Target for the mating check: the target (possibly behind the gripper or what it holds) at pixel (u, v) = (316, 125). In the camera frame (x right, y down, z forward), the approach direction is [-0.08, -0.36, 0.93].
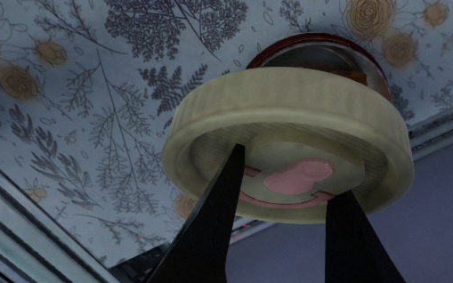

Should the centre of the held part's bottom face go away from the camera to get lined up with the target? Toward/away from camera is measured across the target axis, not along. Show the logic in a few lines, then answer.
Leading end at (289, 151), target at (316, 125)
Gap along the axis ≈ 42.7 mm
Pushed straight on, it lands at (285, 121)
Its miss has a component of 11.4 px towards the camera
Scale that way ≈ 1.36 px/mm
Offset = 11.4 / 1.36 = 8.4 mm
Answer: yes
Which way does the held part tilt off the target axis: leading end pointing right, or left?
right
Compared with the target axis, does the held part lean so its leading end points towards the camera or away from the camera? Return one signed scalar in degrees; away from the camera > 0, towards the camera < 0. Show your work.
Leading end at (289, 151)
20 mm back along its center line: (286, 186)
If it were straight, that would be at (292, 171)
The difference has a component of 17.2 px away from the camera
At about 1.8 px/mm, that's 17.2 / 1.8 = 9.6 mm
Its back end leans asin(9.6 / 20) = 29° that way, so its leading end points towards the camera
Answer: -29
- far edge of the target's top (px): (332, 189)
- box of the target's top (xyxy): [235, 41, 394, 192]
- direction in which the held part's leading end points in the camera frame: [0.05, -0.80, 0.60]
